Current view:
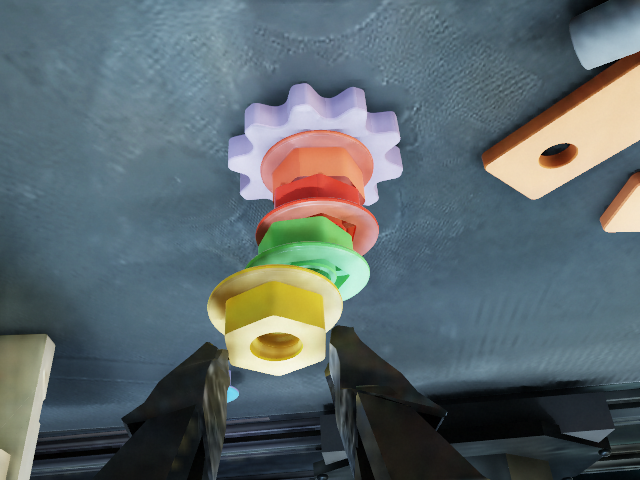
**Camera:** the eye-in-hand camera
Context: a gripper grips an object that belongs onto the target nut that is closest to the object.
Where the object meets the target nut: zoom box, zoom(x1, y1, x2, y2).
zoom(170, 170, 470, 470)
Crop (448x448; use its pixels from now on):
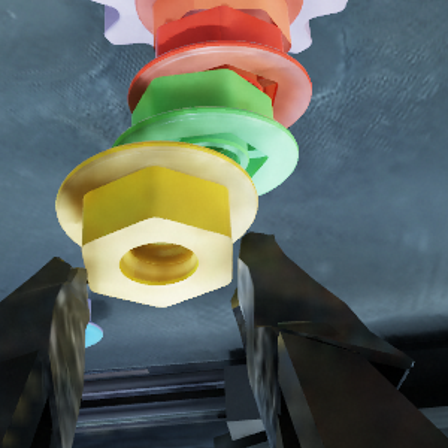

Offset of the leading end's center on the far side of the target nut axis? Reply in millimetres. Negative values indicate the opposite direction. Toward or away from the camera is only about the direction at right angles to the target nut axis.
-3.8

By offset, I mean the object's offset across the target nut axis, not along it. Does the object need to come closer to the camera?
No.

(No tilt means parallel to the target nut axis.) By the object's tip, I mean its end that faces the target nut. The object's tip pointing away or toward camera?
away

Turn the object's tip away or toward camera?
toward

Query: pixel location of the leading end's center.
(157, 202)

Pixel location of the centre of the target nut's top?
(204, 166)

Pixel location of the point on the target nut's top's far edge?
(204, 209)

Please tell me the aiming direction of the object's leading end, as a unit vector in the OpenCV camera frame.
[-0.07, -0.74, 0.67]

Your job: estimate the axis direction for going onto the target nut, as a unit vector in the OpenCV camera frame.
[-0.06, -0.84, 0.55]

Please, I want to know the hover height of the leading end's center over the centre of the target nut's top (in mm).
8.8

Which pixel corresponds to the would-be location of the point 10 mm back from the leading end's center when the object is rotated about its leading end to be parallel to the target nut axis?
(158, 256)

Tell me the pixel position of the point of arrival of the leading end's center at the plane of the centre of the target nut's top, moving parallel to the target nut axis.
(156, 157)

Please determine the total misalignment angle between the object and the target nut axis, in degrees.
9
